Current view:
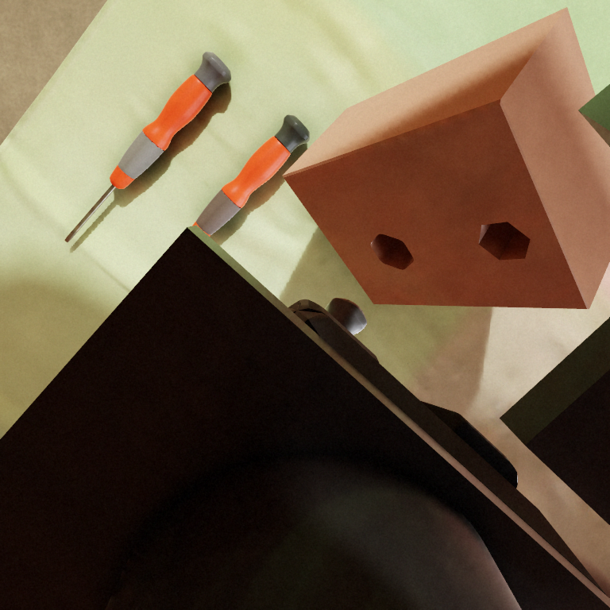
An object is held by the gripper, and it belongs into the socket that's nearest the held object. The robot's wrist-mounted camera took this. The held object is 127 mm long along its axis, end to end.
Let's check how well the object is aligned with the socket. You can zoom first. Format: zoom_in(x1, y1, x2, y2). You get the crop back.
zoom_in(330, 200, 480, 350)
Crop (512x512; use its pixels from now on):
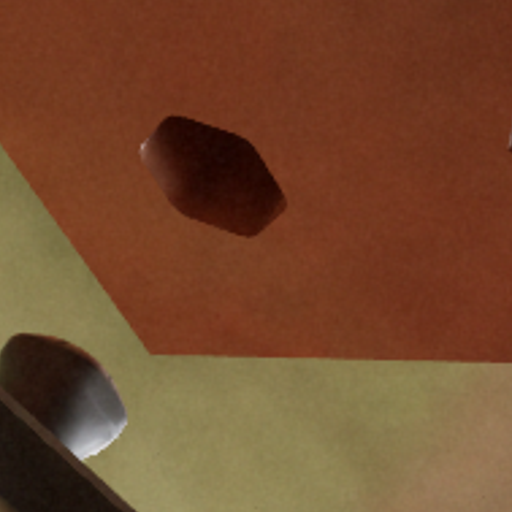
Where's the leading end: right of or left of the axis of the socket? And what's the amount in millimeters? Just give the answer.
0.1 mm left
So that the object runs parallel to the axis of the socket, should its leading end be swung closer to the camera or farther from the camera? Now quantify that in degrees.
0°
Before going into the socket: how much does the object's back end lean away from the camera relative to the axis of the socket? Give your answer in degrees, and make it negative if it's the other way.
0
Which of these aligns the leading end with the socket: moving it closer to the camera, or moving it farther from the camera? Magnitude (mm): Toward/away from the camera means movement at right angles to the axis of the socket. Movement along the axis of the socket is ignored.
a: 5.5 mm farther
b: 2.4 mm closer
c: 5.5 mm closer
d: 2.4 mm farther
c
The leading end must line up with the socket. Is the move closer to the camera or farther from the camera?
closer
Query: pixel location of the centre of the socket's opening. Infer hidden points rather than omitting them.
(211, 177)
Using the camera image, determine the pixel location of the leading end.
(72, 370)
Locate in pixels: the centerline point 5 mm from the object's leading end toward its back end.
(49, 403)
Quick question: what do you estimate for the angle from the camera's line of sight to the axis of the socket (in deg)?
54
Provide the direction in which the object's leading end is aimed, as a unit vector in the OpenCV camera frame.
[0.55, -0.72, 0.42]
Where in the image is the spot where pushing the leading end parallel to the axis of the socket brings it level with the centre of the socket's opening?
(194, 199)
